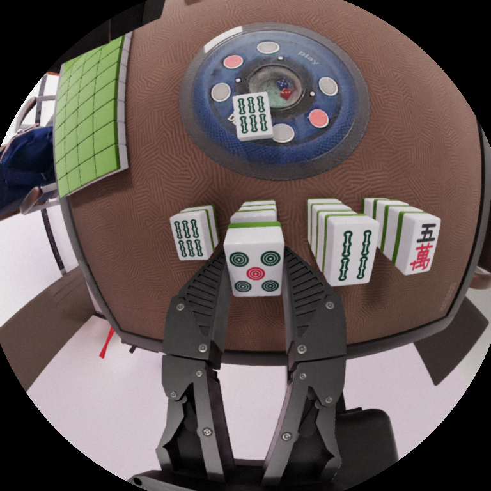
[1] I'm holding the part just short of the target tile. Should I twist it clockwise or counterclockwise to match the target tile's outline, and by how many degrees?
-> Counterclockwise, 2 degrees.
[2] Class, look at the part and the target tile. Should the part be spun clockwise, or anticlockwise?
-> anticlockwise
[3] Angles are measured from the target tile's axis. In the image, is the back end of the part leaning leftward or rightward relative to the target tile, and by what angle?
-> Rightward, 7°
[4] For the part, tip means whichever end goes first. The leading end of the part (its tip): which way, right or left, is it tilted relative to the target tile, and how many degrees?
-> Left, 7°
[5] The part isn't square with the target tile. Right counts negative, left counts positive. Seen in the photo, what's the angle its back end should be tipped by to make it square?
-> 7°
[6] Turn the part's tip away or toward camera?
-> away
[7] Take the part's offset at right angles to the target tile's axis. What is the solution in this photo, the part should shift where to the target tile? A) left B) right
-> A
